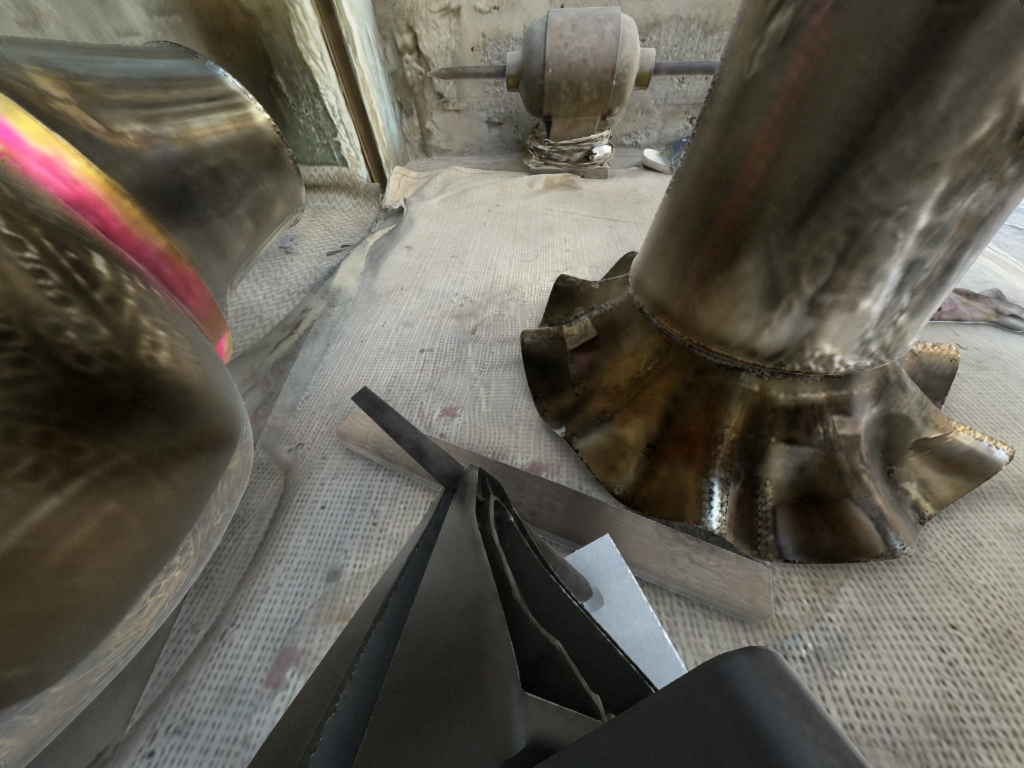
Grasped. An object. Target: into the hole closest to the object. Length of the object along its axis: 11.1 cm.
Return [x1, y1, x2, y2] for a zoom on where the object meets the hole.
[530, 540, 630, 640]
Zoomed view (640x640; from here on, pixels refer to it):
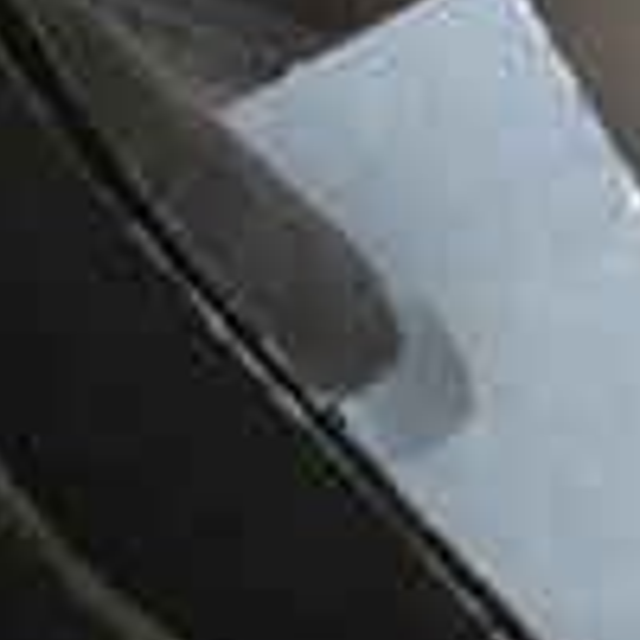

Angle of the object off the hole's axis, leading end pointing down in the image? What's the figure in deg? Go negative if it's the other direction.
7.8

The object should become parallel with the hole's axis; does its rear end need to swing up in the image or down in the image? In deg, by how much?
down, 7.8°

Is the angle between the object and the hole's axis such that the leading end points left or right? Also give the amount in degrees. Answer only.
right, 12.4°

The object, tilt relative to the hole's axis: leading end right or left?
right

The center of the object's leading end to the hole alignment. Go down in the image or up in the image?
up

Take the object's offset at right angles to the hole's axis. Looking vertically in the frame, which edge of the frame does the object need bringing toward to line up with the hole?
The top edge
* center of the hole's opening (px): (400, 380)
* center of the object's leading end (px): (355, 337)
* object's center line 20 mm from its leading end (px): (165, 169)
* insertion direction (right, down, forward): [0.44, 0.72, 0.53]
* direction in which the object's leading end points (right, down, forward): [0.62, 0.70, 0.35]
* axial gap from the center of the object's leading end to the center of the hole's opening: 12 mm
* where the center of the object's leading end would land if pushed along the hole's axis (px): (418, 411)
